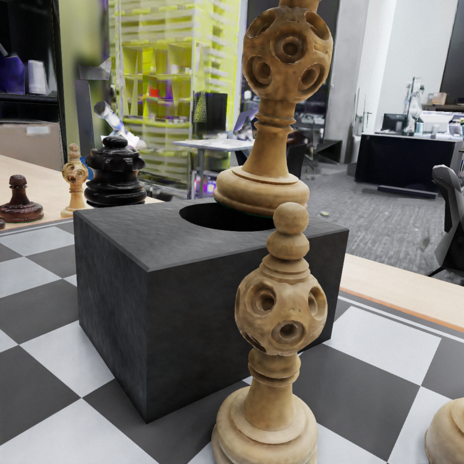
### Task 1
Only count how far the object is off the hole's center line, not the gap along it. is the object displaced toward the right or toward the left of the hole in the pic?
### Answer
toward the right
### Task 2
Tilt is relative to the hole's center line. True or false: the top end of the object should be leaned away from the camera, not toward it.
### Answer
True
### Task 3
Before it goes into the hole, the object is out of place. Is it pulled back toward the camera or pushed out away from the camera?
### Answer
Pushed out
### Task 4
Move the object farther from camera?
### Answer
No
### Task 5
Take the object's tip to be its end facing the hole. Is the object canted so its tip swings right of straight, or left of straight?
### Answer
Left
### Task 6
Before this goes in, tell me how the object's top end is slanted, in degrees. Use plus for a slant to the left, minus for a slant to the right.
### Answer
-4.5°
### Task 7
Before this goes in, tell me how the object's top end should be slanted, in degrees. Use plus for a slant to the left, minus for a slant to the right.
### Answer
+4.5°
